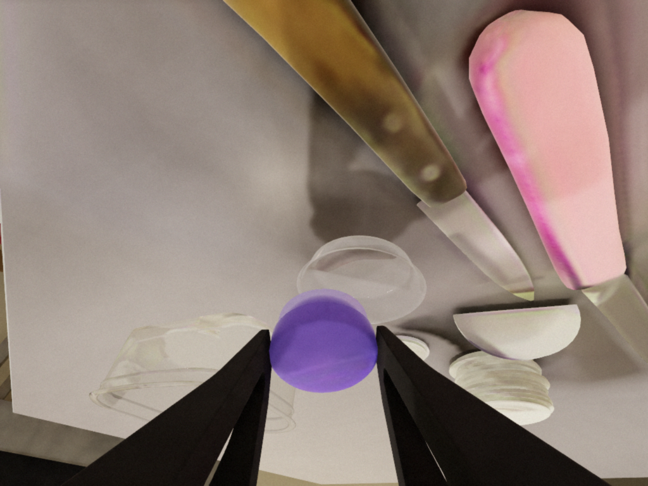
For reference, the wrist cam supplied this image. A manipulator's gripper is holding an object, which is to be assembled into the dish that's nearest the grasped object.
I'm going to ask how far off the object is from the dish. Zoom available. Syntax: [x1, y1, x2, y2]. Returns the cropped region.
[140, 130, 490, 480]
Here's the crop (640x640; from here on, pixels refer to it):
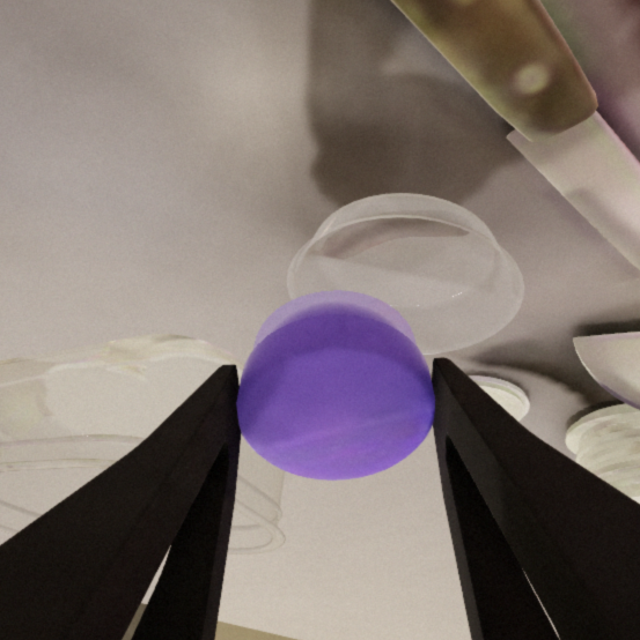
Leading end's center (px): (335, 354)
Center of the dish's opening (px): (402, 294)
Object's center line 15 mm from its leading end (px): (336, 406)
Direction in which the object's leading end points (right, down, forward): [-0.02, -0.47, 0.88]
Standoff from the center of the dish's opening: 20 mm
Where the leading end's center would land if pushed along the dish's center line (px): (343, 284)
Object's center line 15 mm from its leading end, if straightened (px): (327, 418)
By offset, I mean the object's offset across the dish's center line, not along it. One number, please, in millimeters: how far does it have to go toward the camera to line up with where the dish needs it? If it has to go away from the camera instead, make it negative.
-2 mm
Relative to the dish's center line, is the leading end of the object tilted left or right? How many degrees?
Left, 7 deg
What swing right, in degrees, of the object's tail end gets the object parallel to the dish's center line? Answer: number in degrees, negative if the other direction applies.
-7
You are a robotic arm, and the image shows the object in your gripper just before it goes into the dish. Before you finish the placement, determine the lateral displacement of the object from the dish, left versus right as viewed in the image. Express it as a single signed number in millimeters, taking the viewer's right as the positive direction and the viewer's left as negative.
-15 mm
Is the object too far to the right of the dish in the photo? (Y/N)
N
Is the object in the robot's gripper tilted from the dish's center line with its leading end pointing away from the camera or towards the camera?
Away
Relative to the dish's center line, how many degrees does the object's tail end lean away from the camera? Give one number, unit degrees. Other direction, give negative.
-17
